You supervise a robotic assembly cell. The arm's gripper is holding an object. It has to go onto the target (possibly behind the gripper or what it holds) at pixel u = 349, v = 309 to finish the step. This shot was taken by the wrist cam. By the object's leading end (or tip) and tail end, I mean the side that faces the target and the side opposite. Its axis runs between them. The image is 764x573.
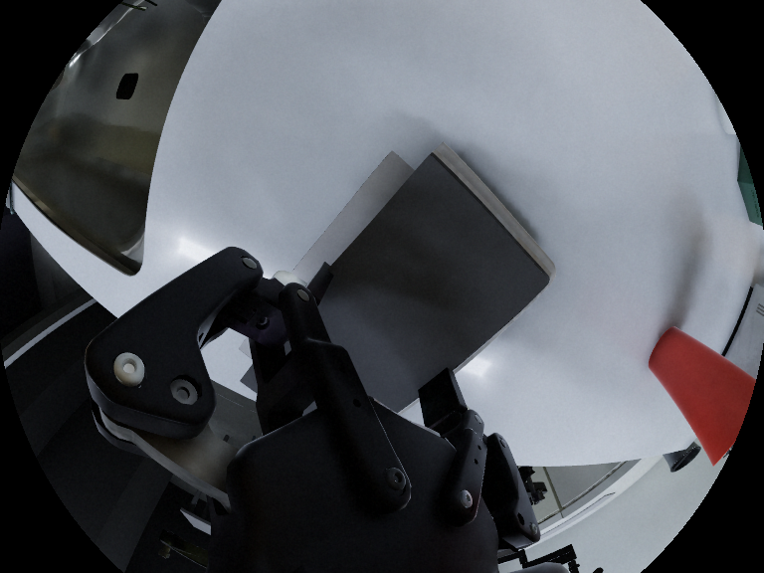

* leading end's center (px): (395,326)
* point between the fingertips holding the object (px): (380,321)
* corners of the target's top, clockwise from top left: (394,146), (501,251), (325,410), (237,350)
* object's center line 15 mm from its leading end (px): (396,341)
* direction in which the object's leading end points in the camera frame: [0.00, -0.36, 0.93]
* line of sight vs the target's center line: 28°
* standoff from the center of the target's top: 15.2 mm
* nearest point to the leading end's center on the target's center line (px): (345,321)
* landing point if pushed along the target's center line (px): (394,314)
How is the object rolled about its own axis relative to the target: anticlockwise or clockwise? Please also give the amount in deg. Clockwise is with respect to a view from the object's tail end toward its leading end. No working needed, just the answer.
0°
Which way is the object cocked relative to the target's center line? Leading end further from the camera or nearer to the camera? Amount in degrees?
1° further
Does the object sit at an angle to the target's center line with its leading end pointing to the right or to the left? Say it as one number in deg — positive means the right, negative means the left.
-1
